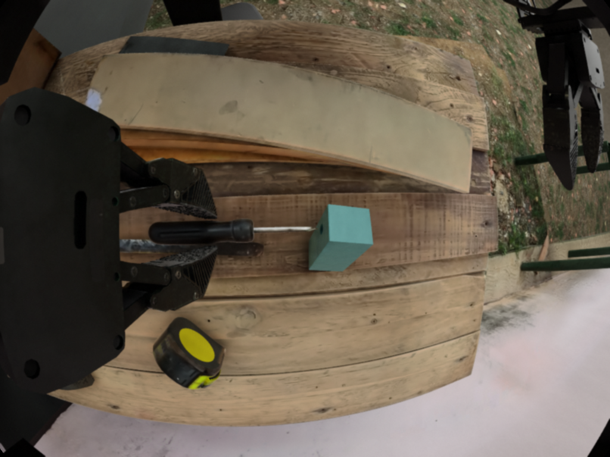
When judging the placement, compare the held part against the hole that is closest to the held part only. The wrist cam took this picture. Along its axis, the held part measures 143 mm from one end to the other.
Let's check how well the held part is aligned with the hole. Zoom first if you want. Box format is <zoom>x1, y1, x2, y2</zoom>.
<zoom>260, 160, 360, 260</zoom>
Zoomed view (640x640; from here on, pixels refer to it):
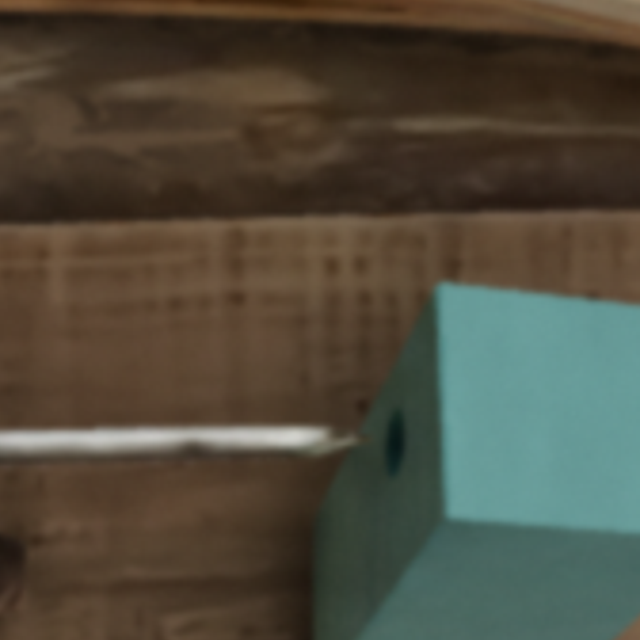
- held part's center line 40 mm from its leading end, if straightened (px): (59, 411)

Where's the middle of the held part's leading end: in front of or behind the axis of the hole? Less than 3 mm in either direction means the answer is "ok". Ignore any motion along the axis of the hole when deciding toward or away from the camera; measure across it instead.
behind

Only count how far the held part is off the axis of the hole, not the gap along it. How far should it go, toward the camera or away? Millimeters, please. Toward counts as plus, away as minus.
+5.0 mm
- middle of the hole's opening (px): (395, 442)
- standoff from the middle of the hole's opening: 2.0 mm

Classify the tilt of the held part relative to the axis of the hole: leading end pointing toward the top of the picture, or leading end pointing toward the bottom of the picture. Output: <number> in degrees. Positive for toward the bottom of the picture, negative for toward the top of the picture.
-6.1
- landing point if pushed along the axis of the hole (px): (386, 440)
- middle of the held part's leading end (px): (371, 439)
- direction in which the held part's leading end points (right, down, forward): [0.99, -0.02, 0.16]
